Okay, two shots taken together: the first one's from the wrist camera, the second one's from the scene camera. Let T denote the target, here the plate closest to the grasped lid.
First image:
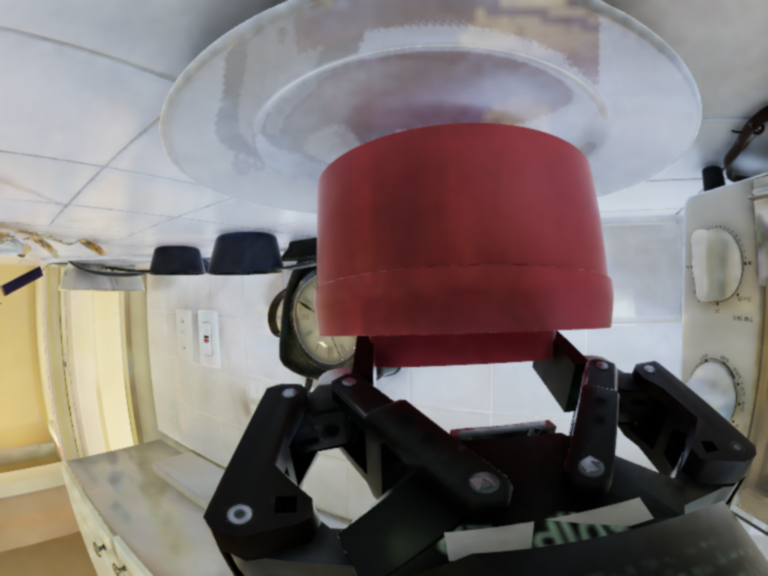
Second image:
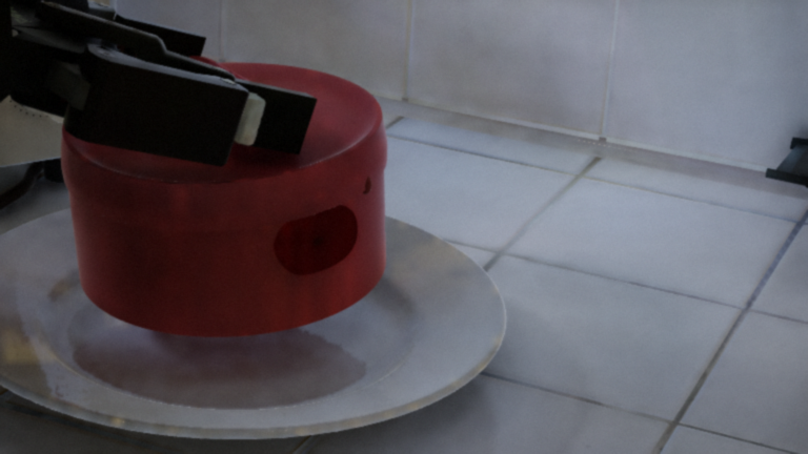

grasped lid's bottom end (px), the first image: (455, 190)
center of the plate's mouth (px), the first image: (432, 168)
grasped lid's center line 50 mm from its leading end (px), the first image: (461, 306)
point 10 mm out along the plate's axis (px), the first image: (434, 191)
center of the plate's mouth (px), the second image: (227, 295)
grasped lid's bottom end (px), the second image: (234, 263)
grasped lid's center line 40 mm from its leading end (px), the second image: (227, 168)
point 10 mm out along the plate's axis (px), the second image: (228, 271)
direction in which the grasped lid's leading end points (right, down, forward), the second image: [0.02, 0.90, 0.44]
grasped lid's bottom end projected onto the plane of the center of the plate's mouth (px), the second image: (233, 280)
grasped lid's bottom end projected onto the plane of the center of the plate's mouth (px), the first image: (454, 174)
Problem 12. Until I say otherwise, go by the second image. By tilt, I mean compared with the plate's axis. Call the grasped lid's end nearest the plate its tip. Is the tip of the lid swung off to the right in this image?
Yes.
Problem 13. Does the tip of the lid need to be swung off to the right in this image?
No.
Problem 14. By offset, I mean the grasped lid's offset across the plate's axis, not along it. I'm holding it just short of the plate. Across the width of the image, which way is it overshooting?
To the right.
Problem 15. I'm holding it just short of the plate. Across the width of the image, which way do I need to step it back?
To the left.
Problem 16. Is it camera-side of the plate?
No.
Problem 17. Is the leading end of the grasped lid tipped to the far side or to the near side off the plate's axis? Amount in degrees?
far side, 3°
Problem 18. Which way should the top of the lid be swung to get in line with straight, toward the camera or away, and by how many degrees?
Away from the camera, 3°
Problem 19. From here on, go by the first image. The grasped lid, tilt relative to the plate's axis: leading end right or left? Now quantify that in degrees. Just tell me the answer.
left, 1°
